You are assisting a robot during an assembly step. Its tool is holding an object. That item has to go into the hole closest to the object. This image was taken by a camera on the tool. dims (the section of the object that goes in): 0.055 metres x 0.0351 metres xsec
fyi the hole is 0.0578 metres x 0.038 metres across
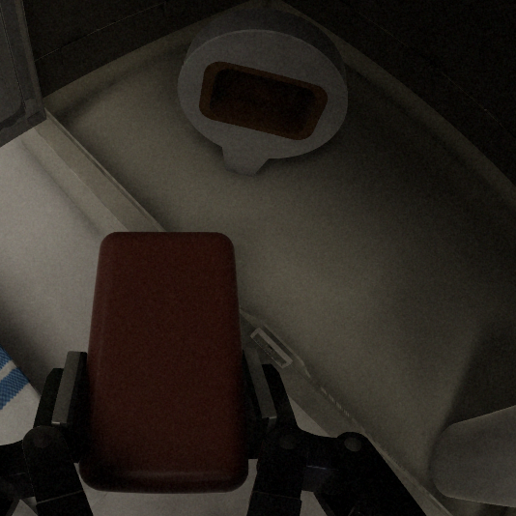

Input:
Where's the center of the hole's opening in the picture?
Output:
(261, 102)
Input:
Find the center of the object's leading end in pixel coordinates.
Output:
(167, 248)
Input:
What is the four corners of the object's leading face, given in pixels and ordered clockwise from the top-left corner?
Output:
(107, 228), (226, 229), (219, 264), (115, 264)
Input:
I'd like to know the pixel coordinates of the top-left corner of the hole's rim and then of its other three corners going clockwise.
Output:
(216, 65), (320, 92), (300, 136), (207, 114)
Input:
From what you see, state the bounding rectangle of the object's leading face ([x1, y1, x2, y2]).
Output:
[107, 228, 226, 264]
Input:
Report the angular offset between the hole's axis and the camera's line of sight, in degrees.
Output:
42°
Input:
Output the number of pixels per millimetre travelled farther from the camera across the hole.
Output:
1.3
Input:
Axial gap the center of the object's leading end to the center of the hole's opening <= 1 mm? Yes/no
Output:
No
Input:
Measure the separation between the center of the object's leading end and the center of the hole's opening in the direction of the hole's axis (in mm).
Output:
101.1 mm
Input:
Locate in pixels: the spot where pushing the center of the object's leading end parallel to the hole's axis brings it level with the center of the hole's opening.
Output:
(209, 92)
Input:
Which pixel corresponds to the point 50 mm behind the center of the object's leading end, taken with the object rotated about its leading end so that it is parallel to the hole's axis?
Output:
(137, 359)
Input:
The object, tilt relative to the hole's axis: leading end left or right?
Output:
Left
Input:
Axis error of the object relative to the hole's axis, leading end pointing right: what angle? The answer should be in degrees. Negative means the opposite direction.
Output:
-13
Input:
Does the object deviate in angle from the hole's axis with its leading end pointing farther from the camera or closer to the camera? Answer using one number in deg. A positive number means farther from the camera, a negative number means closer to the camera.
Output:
7
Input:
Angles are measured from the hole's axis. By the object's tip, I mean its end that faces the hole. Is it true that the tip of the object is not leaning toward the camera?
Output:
Yes
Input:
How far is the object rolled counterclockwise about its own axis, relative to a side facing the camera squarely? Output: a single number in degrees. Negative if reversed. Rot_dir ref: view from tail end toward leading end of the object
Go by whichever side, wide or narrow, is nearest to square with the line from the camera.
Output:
1
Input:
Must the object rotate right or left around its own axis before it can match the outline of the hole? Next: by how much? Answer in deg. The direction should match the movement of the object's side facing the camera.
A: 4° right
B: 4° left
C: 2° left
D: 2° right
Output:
A
